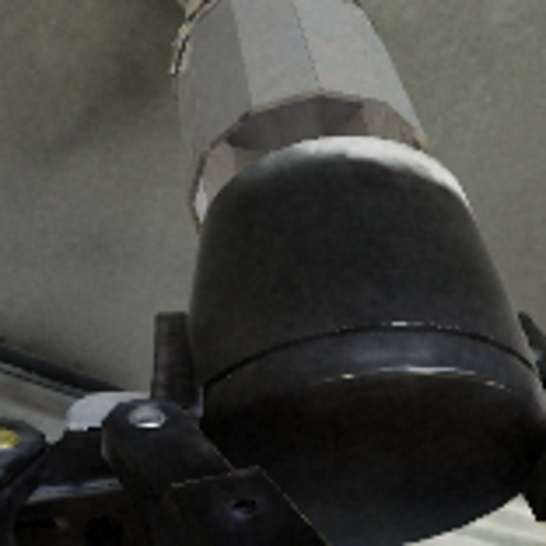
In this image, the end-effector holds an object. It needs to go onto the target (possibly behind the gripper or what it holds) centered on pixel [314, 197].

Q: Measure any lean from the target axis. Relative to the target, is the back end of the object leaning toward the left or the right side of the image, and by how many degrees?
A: Toward the left side, 6 degrees
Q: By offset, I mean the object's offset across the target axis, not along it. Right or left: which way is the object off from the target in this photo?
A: It's off to the right.
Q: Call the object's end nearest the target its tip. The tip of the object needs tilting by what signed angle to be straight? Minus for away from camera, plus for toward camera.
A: -6°
